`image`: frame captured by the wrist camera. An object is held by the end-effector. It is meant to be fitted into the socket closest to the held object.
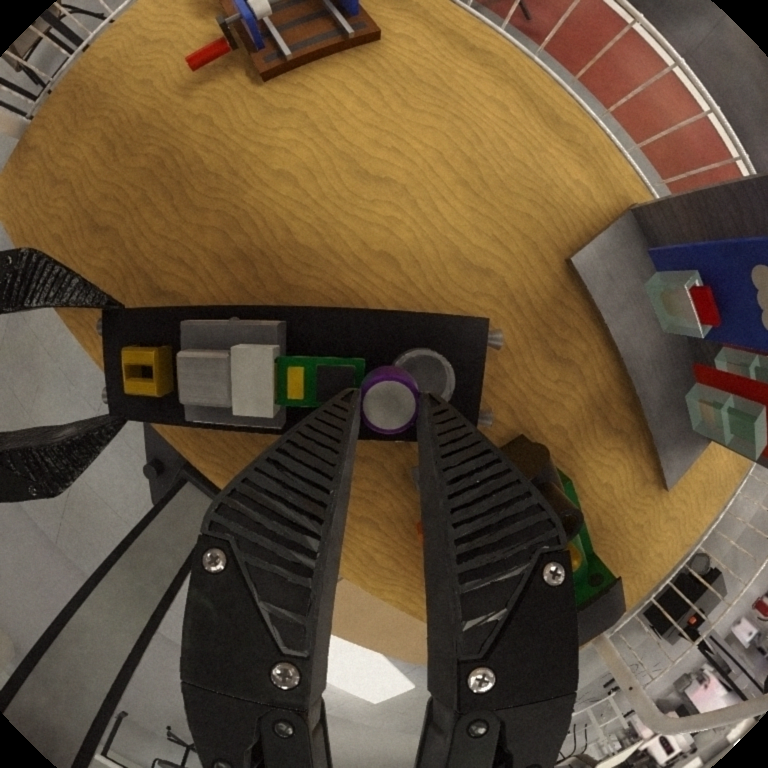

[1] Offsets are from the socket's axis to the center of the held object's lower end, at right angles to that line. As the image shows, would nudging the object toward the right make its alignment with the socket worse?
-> No
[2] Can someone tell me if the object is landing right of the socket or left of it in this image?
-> It's landing left of it.
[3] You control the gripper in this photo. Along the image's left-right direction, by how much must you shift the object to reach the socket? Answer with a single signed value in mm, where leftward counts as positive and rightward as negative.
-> -12.2 mm
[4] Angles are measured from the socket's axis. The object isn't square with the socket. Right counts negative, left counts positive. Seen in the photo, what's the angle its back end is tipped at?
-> 3.3°
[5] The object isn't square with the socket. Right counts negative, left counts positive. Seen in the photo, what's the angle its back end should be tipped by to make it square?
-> -3.3°
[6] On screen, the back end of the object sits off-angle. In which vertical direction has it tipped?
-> Down
